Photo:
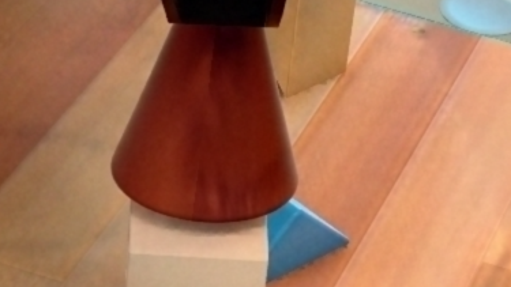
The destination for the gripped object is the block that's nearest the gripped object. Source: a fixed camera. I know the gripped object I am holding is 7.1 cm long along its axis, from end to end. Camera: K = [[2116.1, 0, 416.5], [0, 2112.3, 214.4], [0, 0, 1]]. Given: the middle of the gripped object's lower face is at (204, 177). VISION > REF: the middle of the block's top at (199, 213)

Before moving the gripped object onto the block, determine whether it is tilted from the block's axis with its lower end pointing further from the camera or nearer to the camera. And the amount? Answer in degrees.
nearer, 6 deg

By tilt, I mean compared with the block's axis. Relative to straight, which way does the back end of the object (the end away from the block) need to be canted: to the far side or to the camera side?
Camera side

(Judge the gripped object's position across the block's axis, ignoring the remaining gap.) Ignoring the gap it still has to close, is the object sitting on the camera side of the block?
No

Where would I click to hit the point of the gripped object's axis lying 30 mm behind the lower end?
(216, 49)

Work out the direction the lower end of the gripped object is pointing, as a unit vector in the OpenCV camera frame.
[-0.13, 0.86, 0.50]

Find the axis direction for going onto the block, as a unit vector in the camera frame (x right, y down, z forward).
[-0.14, 0.80, 0.58]

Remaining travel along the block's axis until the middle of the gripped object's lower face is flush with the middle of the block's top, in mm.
2.4 mm

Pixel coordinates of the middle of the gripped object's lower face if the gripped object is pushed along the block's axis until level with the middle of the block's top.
(203, 186)
